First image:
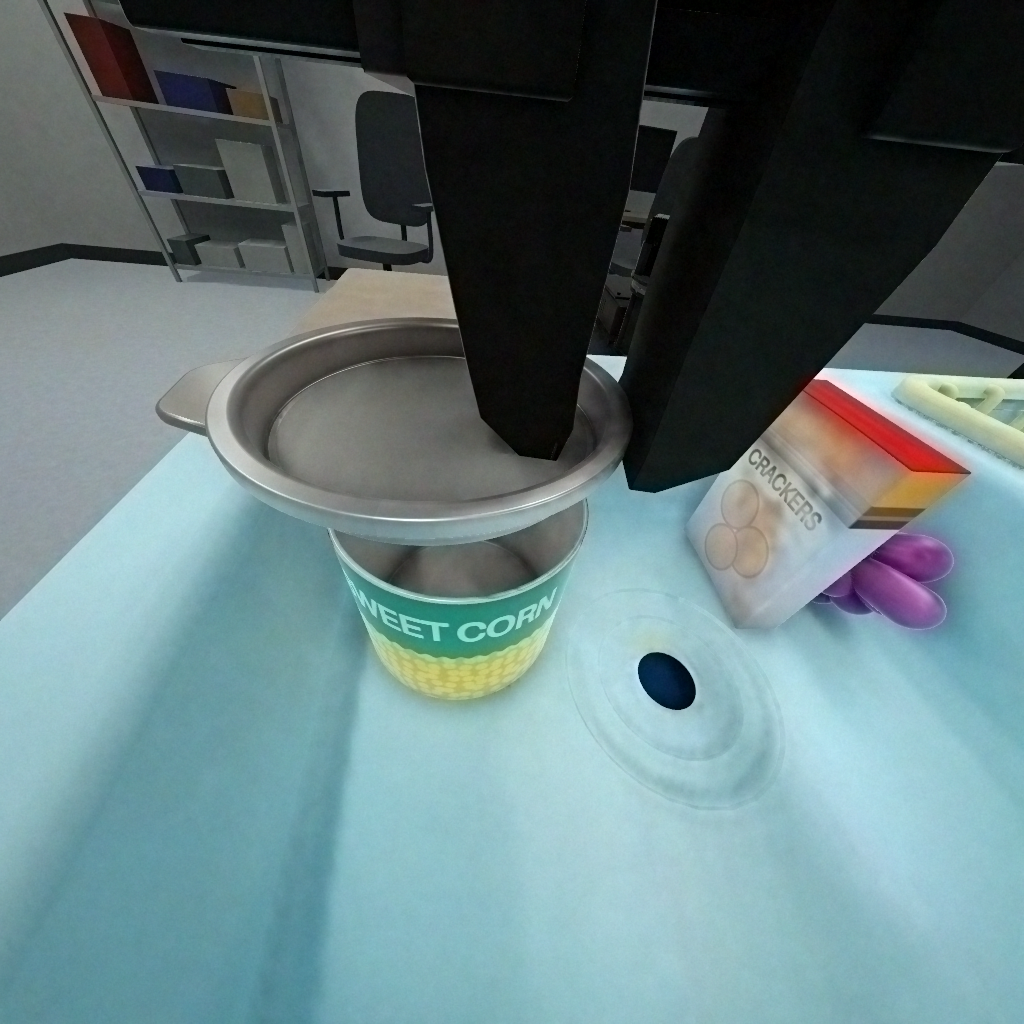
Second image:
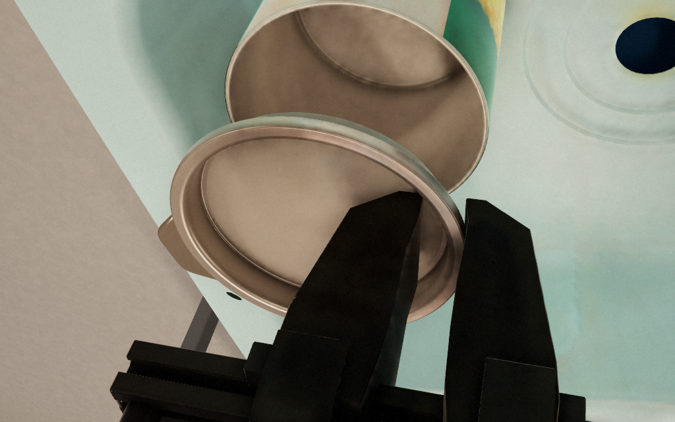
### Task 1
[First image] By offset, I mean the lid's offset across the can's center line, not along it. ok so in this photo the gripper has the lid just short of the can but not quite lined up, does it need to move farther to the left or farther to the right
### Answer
farther to the right

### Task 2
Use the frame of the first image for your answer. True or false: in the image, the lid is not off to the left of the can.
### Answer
False

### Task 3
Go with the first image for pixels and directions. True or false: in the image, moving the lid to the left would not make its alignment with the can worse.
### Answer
False

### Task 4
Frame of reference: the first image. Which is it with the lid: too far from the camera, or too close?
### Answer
Too close to the camera, 7.1 mm.

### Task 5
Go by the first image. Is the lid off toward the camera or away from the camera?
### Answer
toward the camera

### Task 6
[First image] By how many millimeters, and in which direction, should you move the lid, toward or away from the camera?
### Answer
7.1 mm away from the camera
